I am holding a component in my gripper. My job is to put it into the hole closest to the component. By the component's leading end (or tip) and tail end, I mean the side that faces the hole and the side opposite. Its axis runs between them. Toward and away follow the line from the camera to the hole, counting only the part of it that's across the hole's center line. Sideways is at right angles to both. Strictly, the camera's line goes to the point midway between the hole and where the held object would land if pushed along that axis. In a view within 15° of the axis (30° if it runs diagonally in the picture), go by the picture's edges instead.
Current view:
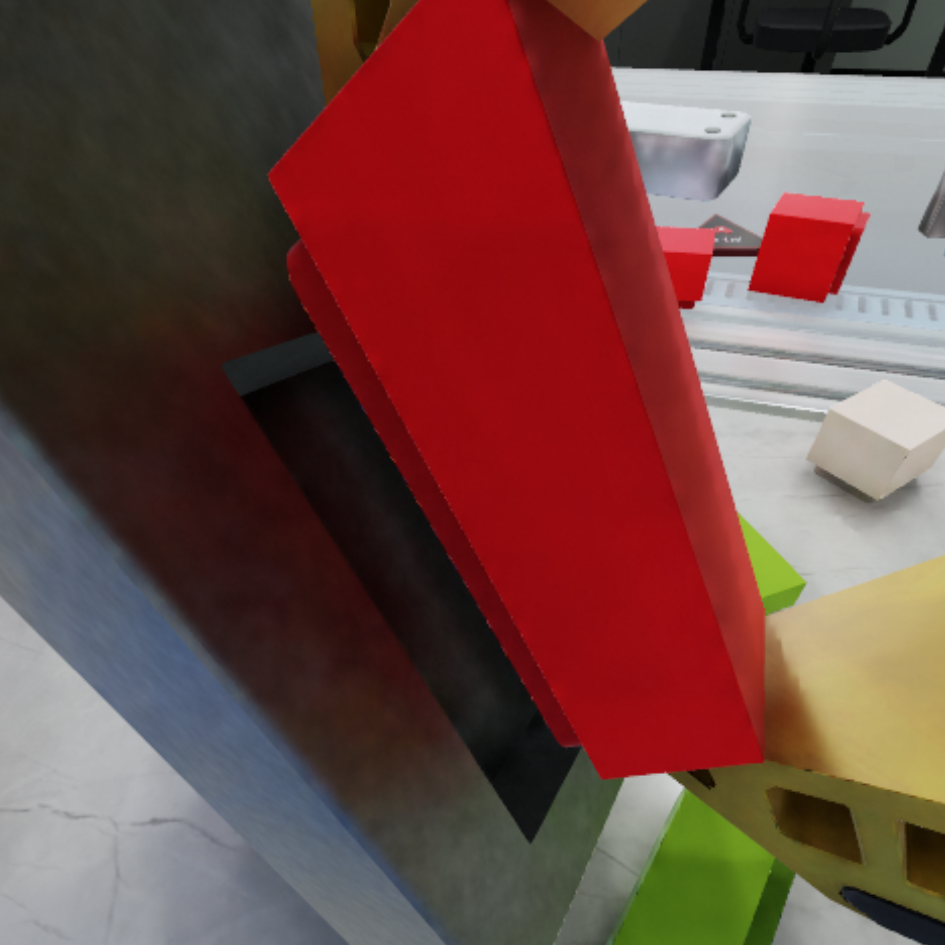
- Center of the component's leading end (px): (493, 515)
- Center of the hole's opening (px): (477, 590)
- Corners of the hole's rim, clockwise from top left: (219, 363), (415, 299), (604, 702), (530, 845)
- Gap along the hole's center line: 5.6 mm
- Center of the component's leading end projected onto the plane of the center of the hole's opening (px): (460, 527)
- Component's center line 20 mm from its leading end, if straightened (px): (645, 455)

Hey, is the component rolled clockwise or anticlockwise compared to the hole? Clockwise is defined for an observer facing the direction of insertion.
Anticlockwise

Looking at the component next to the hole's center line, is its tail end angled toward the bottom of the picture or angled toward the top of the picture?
Up

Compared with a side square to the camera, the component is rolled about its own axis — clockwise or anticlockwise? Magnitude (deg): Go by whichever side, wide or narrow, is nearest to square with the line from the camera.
Anticlockwise, 13°

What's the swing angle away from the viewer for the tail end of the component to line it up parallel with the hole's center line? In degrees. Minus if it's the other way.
-7

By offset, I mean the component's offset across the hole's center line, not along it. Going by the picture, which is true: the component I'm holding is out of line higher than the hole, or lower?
higher

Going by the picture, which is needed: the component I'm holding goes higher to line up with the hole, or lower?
lower
